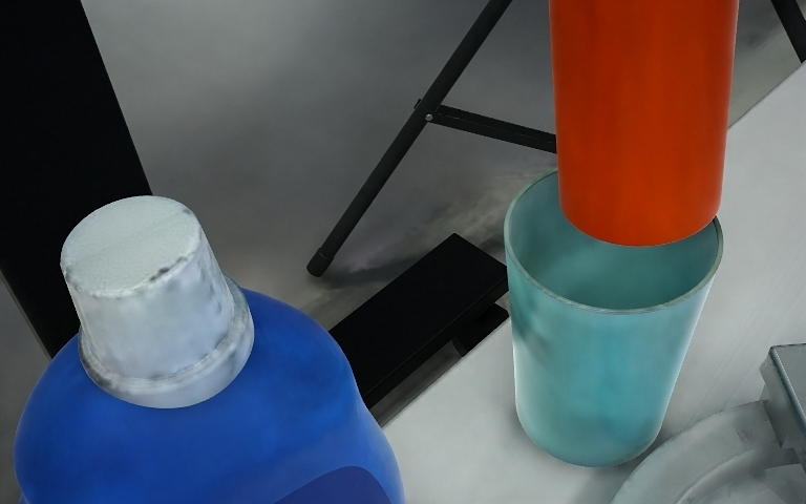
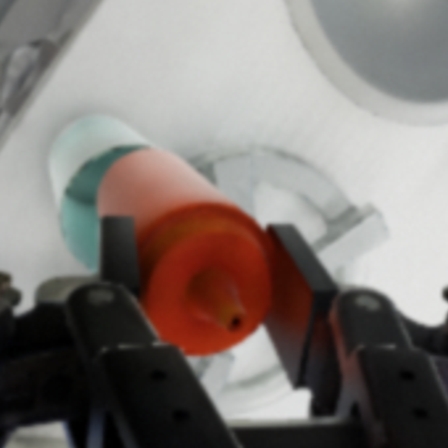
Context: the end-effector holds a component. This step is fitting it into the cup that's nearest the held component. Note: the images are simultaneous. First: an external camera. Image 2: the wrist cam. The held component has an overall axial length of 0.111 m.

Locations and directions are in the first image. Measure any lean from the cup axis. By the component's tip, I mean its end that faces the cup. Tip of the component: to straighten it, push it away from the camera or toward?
Away
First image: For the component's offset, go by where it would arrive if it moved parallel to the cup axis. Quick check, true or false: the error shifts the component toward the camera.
False
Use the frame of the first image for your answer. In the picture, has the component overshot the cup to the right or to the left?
It has overshot to the right.
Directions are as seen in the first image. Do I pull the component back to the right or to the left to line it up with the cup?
left
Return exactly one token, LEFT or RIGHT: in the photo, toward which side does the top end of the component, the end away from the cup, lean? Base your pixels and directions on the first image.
LEFT
